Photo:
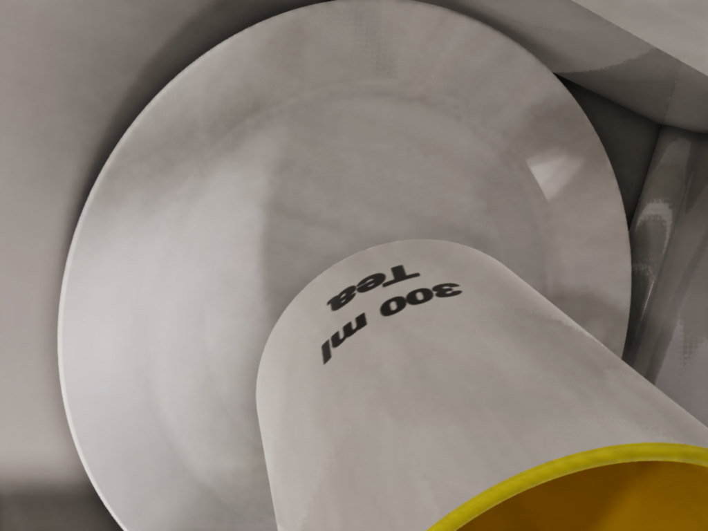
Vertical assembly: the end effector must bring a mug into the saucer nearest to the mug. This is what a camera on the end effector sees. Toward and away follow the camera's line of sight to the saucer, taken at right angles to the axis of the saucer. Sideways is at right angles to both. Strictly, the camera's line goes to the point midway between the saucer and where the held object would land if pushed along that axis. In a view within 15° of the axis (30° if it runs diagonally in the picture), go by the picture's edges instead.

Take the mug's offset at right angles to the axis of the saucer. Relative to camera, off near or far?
Near
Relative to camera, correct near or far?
Far
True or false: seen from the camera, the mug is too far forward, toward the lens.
True
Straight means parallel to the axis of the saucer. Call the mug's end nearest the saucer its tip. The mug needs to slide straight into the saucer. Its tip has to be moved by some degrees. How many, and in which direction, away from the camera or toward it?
4 degrees, toward the camera.
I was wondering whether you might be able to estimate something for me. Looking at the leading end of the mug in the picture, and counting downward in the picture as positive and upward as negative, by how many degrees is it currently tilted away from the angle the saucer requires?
-14°
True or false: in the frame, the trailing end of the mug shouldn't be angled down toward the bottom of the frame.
True
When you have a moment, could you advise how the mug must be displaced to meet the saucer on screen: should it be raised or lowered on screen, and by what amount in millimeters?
Raised, 12.3 mm
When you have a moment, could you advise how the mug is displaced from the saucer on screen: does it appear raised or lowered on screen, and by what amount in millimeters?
Lowered, 12.3 mm
